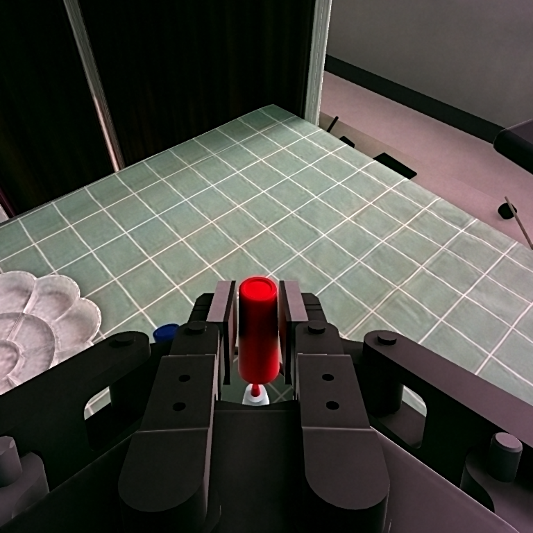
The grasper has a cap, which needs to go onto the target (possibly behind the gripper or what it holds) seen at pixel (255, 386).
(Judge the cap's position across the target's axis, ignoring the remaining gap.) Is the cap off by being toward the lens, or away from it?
Toward the lens, 4.1 mm.

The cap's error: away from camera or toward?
Toward the camera.

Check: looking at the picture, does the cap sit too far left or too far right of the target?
Too far right

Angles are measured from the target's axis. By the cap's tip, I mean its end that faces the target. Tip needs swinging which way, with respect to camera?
Away from the camera.

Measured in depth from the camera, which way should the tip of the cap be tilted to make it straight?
Away from the camera

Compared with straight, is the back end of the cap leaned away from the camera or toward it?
Away from the camera
